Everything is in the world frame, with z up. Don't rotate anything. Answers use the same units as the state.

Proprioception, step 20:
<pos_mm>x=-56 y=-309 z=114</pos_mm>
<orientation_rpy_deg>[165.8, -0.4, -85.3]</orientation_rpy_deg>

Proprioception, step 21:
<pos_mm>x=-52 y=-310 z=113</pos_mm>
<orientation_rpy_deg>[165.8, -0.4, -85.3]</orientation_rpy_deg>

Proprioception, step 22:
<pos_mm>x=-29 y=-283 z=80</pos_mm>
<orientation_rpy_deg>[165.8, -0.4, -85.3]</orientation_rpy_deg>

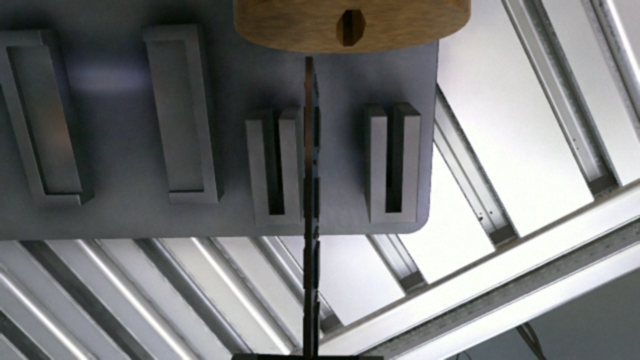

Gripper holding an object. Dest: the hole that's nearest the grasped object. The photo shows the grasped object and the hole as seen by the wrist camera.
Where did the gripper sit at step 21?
x=-52 y=-310 z=113
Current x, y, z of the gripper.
x=-29 y=-283 z=80
